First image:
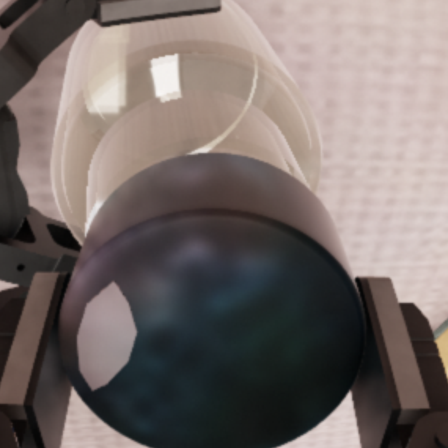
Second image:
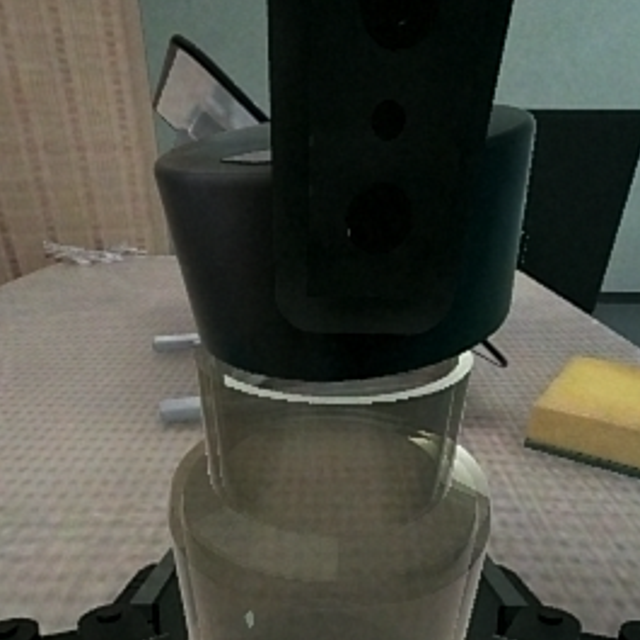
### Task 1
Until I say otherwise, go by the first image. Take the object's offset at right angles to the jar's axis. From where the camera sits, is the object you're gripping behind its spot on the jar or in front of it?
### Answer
Behind
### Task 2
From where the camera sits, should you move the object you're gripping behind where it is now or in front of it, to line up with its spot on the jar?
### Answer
In front
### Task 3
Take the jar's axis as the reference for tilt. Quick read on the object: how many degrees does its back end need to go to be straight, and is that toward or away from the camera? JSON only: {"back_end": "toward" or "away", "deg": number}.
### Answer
{"back_end": "away", "deg": 8}
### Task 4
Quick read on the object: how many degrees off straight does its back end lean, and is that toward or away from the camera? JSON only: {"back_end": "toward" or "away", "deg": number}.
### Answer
{"back_end": "toward", "deg": 8}
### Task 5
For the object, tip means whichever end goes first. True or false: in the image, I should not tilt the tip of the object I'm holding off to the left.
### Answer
False
